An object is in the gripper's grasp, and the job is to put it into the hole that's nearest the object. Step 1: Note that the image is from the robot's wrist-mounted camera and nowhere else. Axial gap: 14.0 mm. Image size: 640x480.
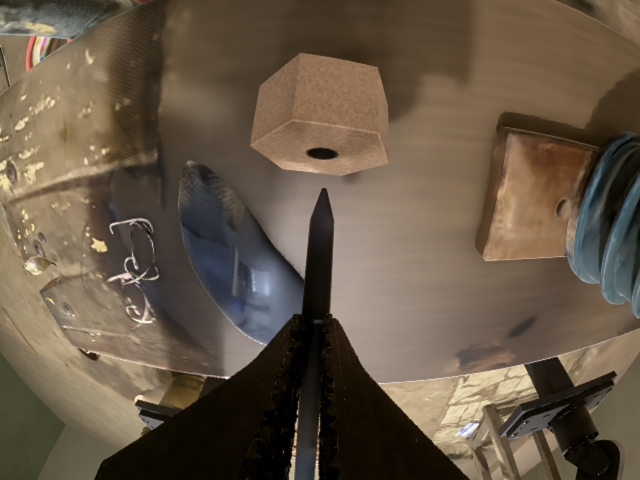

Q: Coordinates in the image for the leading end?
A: [324, 188]

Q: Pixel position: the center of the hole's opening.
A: [322, 153]

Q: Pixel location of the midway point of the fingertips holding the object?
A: [314, 328]

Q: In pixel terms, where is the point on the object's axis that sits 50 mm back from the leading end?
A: [314, 325]

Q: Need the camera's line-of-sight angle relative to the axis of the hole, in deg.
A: 68°

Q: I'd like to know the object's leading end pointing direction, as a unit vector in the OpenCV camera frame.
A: [0.07, -0.97, 0.24]

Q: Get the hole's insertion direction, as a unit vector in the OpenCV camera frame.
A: [0.06, -0.99, 0.09]

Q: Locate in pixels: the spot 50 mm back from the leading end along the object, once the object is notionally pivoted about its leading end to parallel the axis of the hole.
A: [315, 323]

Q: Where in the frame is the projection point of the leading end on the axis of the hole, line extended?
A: [319, 188]

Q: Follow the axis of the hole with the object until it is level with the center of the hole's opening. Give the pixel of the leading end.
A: [326, 154]

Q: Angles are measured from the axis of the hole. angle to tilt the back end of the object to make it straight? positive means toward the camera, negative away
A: -8°

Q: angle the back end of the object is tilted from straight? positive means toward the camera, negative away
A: +8°
